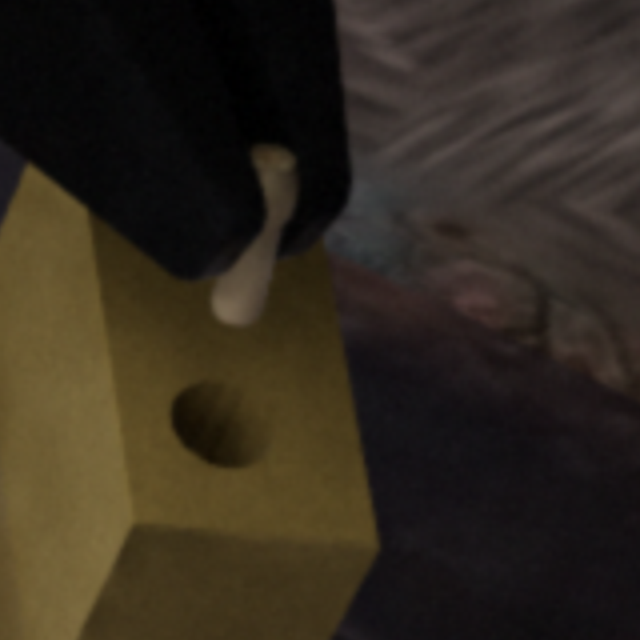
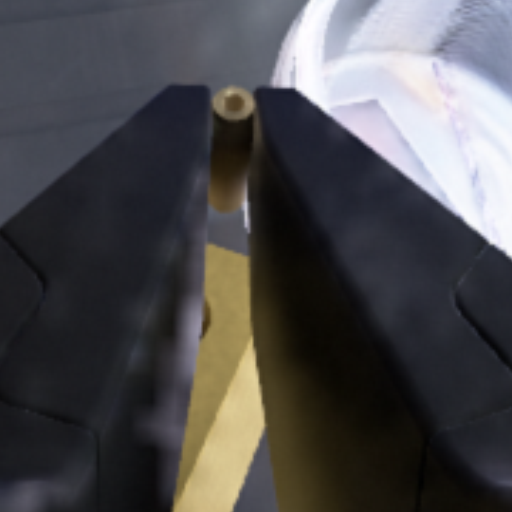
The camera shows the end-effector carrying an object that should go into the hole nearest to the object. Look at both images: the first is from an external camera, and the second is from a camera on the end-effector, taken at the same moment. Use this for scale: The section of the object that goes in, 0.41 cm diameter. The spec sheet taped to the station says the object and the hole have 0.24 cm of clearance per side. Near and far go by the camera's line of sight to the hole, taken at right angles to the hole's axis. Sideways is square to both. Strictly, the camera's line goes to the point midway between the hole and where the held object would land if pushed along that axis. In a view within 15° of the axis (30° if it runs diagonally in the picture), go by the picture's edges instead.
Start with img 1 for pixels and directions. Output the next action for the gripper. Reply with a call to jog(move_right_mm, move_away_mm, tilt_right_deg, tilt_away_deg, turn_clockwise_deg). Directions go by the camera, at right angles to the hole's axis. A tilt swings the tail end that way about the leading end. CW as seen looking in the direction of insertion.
jog(3.1, 4.1, 10, -9, 0)
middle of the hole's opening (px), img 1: [222, 425]
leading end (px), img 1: [235, 312]
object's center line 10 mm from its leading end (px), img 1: [258, 213]
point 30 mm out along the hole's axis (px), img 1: [334, 195]
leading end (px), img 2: [225, 197]
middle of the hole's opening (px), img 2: [170, 315]
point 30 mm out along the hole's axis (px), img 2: [180, 97]
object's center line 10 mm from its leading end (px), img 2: [230, 139]
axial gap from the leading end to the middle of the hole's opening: 17.2 mm
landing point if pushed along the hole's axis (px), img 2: [216, 314]
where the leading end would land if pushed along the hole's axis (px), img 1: [173, 441]
